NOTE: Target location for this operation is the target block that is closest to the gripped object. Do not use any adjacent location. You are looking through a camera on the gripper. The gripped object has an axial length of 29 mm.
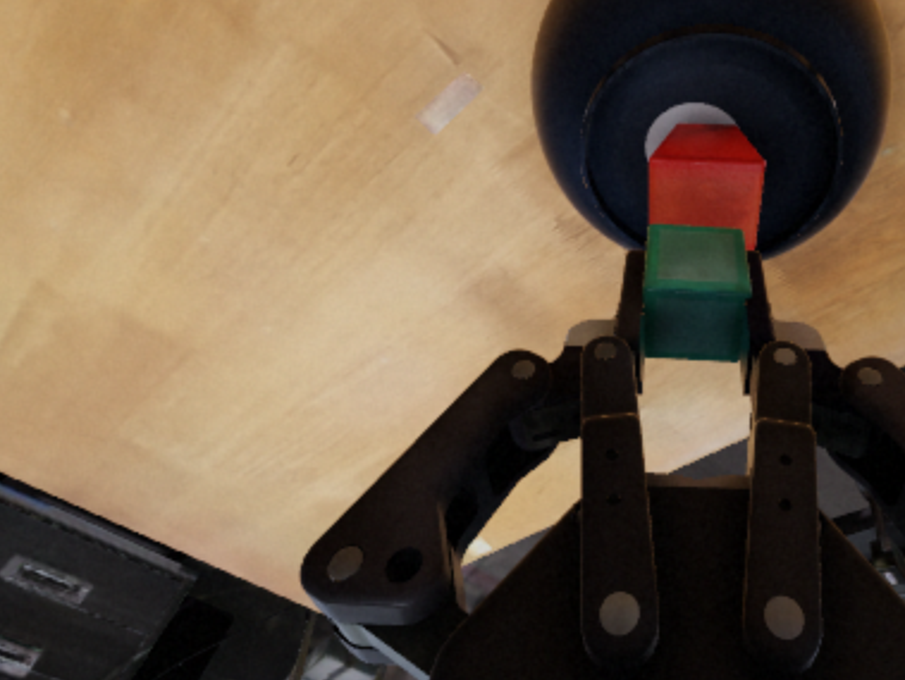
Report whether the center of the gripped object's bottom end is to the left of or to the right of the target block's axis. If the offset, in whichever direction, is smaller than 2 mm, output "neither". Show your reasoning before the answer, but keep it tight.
Leading end at (692, 260), target block at (704, 207)
Gap along the axis ≈ 34.1 mm
Pushed straight on, it lands at (693, 201)
Its miss has a component of 10.6 px left
Scale that way ≈ 2.81 px/mm
Offset = 10.6 / 2.81 = 3.8 mm
Final answer: Left
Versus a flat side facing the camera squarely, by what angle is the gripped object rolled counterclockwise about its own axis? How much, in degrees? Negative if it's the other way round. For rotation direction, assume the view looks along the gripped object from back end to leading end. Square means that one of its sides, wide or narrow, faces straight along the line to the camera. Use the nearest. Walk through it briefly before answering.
Across its leading end, its midline runs from (646, 257) to (738, 262)
Square to the camera, that would run from (646, 260) to (738, 259)
So it's rolled about 5° clockwise
Final answer: -5
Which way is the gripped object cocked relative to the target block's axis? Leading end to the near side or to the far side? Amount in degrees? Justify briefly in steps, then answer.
Leading end at (692, 260)
20 mm back along its center line: (693, 304)
If it were straight, that would be at (691, 303)
The difference has a component of 1.0 px to the far side
At about 2.65 px/mm, that's 1.0 / 2.65 = 0.4 mm
Its back end leans asin(0.4 / 20) = 1° that way, so its leading end points to the near side
Final answer: Near side, 1 degree
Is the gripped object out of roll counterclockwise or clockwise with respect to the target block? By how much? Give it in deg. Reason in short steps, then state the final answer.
Across its leading end, its midline runs from (646, 257) to (738, 262)
Matched to the target block, that would run from (646, 258) to (738, 261)
So it's rolled about 2° clockwise
Final answer: Clockwise, 2 degrees
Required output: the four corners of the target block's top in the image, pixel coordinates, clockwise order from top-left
(648, 158), (766, 162), (755, 252), (648, 248)
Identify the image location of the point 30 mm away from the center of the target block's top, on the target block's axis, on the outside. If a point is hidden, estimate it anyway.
(704, 258)
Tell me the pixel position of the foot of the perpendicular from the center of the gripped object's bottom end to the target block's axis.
(704, 266)
